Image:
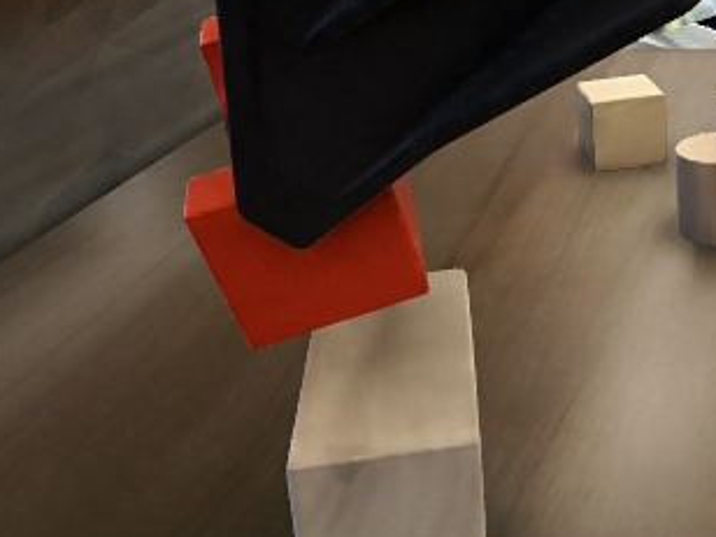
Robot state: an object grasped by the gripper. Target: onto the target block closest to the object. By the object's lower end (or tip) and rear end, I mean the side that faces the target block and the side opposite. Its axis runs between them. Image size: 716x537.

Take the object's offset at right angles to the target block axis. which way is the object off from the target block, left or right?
left
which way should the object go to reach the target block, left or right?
right
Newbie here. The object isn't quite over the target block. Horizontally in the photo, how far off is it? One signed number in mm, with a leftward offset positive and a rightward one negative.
+6.3 mm
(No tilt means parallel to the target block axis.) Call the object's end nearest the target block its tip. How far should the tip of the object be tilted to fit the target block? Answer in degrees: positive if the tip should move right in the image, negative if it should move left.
-12.4°
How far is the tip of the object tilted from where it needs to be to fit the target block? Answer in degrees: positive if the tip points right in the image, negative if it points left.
+12.4°
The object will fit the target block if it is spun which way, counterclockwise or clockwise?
clockwise
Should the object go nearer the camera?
Yes
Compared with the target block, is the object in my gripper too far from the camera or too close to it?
It's too far from the camera.
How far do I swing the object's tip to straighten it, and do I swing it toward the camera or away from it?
15.9°, toward the camera
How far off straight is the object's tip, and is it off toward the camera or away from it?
15.9°, away from the camera
